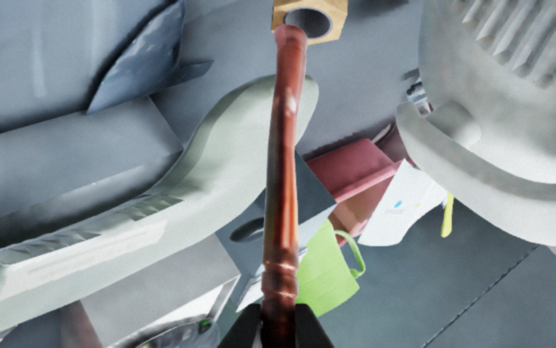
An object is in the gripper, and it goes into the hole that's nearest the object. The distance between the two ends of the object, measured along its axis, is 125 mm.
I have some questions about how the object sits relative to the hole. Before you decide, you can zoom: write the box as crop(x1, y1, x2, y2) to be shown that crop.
crop(220, 0, 420, 200)
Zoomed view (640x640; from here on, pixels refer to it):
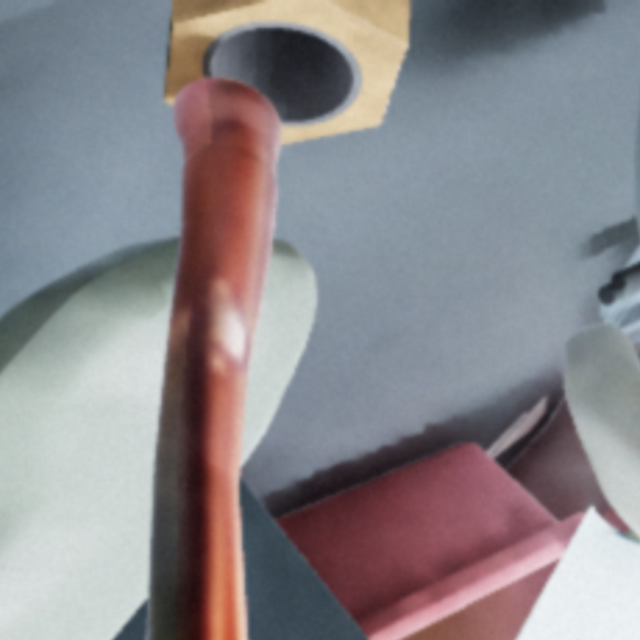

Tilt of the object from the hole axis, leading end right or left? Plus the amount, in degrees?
2 deg left

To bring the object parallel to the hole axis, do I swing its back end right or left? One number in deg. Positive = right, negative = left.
-2

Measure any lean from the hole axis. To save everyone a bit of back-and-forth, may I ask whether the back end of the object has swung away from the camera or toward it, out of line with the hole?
Toward

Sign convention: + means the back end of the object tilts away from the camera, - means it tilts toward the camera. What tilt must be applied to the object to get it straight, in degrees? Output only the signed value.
+5
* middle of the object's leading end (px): [227, 108]
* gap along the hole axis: 3.6 mm
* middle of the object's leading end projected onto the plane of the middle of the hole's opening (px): [229, 75]
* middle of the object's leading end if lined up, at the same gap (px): [278, 110]
